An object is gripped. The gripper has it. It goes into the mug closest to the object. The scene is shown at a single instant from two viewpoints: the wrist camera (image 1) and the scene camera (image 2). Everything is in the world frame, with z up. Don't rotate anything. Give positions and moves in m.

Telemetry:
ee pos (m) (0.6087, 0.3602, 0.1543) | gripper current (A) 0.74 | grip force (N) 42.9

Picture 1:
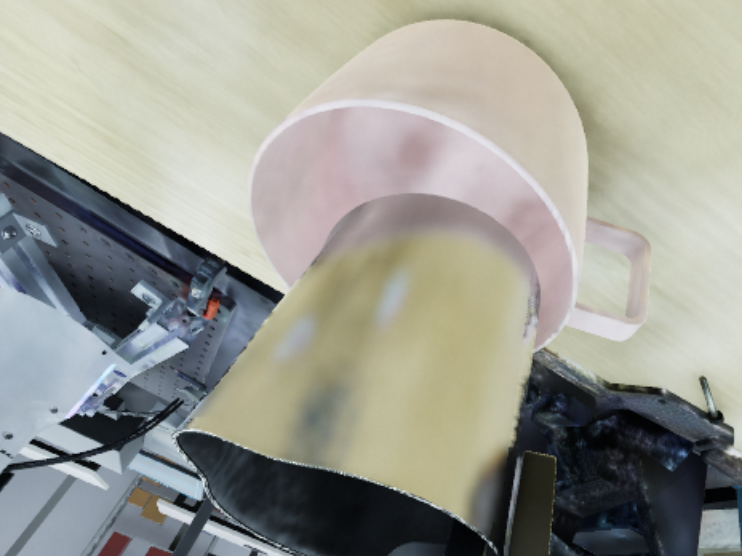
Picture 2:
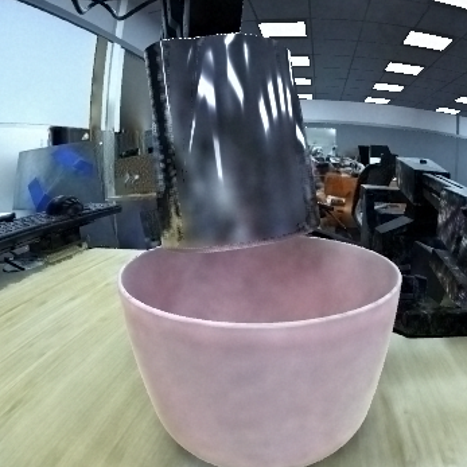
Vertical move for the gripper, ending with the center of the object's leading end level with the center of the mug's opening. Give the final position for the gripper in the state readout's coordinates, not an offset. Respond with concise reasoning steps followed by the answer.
Now at (0.6087, 0.3602, 0.1543)
Move by (0.0000, 0.0000, -0.0097)
x: 0.6087 + 0.0000 = 0.6087
y: 0.3602 + 0.0000 = 0.3602
z: 0.1543 - 0.0097 = 0.1446
=> (0.6087, 0.3602, 0.1446)
